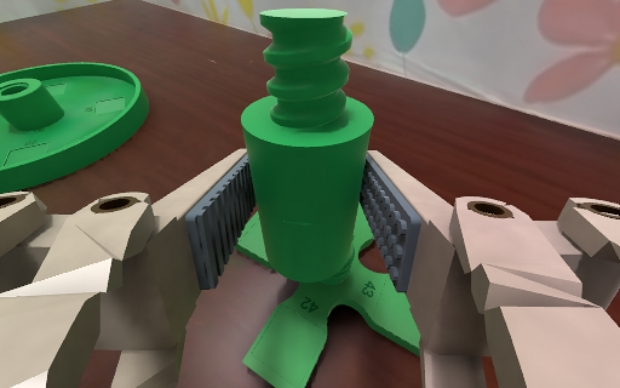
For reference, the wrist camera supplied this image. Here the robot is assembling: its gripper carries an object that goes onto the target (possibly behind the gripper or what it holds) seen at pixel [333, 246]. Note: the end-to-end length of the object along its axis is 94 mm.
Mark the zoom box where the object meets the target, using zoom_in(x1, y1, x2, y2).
zoom_in(190, 110, 410, 330)
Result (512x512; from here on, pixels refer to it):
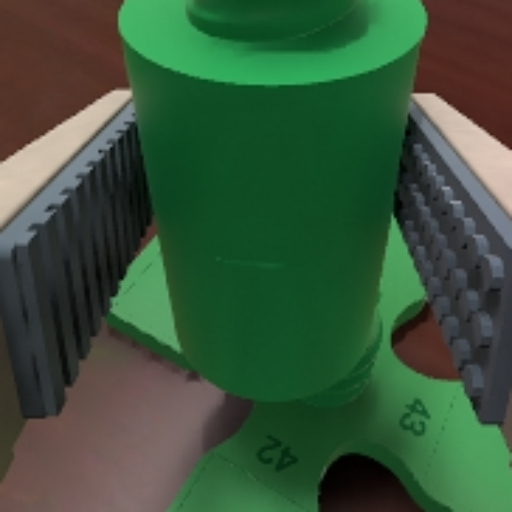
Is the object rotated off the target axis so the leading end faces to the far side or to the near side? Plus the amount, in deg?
8° to the near side
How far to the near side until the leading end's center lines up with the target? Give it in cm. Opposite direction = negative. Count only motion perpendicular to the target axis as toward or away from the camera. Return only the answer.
-0.6
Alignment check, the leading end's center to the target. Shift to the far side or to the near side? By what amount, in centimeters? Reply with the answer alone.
0.6 cm to the far side
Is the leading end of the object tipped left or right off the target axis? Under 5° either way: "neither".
neither
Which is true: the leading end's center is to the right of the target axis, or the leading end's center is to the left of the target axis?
Left
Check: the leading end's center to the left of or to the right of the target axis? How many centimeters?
1.3 cm left
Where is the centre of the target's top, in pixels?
[333, 318]
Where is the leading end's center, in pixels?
[273, 310]
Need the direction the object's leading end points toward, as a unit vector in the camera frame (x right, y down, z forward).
[0.00, 0.75, 0.66]
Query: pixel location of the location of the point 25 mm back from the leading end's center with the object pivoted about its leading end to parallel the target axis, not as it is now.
[275, 241]
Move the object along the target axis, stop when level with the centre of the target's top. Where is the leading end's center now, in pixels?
[272, 335]
